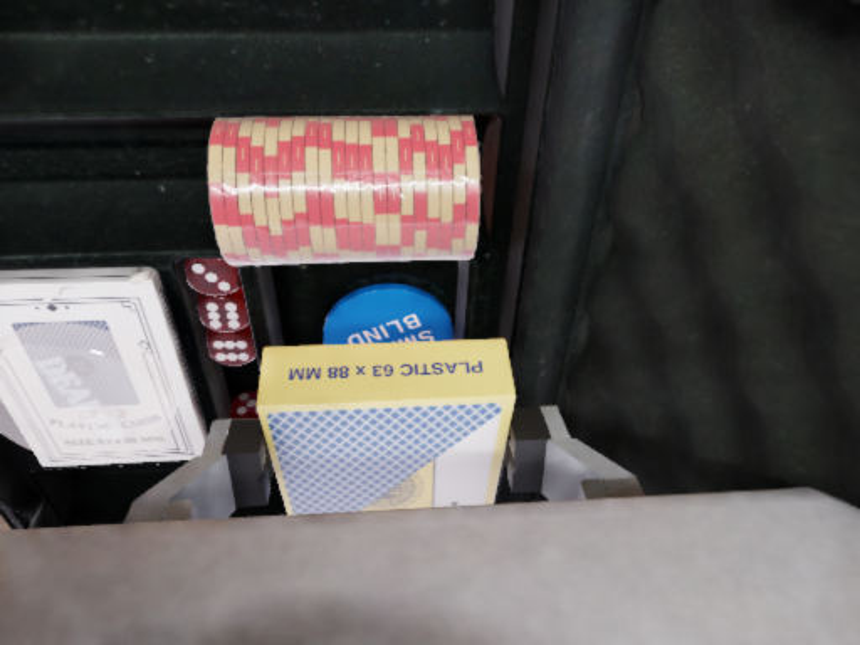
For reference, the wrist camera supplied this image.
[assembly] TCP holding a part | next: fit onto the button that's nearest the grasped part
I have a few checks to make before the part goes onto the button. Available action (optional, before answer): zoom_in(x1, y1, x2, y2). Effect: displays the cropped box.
zoom_in(150, 170, 600, 620)
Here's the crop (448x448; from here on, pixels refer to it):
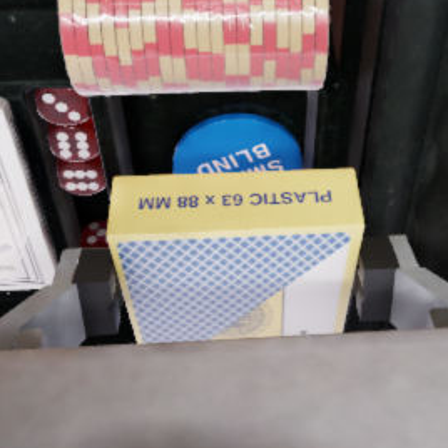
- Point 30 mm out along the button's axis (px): (240, 230)
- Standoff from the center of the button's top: 47.3 mm
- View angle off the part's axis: 57 deg

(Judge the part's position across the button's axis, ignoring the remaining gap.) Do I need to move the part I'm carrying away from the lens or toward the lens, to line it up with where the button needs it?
I need to move it away from the lens.

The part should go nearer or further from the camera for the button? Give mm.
Further, 4.1 mm.

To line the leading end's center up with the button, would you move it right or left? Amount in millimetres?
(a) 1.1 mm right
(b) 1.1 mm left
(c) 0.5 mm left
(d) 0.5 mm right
a

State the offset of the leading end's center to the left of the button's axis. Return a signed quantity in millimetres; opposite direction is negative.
1.1
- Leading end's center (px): (238, 262)
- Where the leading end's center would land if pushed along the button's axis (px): (235, 161)

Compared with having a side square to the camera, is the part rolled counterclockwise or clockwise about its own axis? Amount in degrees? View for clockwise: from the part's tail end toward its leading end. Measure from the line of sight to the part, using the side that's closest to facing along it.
0 deg

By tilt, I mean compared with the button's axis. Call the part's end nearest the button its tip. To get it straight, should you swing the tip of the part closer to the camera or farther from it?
farther

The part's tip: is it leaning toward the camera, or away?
toward
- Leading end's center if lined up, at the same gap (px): (242, 270)
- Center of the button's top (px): (238, 169)
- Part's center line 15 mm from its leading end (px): (240, 304)
